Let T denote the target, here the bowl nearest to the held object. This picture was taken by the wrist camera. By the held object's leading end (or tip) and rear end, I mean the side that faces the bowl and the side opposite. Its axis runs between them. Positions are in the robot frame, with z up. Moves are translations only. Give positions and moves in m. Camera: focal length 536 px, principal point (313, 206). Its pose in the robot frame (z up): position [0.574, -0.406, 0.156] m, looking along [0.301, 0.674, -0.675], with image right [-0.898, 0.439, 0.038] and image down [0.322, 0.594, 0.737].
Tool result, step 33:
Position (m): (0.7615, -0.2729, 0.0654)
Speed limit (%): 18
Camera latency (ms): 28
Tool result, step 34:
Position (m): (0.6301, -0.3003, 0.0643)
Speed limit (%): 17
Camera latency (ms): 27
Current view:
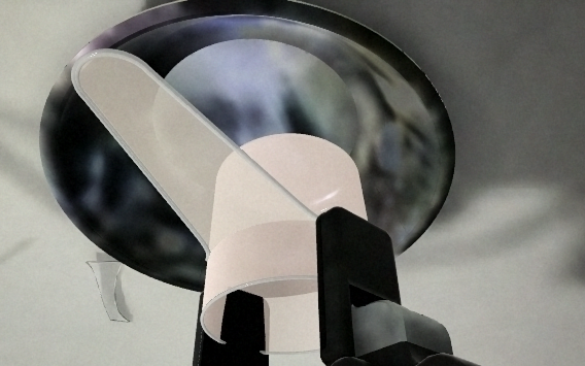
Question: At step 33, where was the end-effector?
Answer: (0.7615, -0.2729, 0.0654)

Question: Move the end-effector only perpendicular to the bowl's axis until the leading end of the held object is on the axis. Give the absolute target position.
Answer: (0.6442, -0.2977, 0.0643)
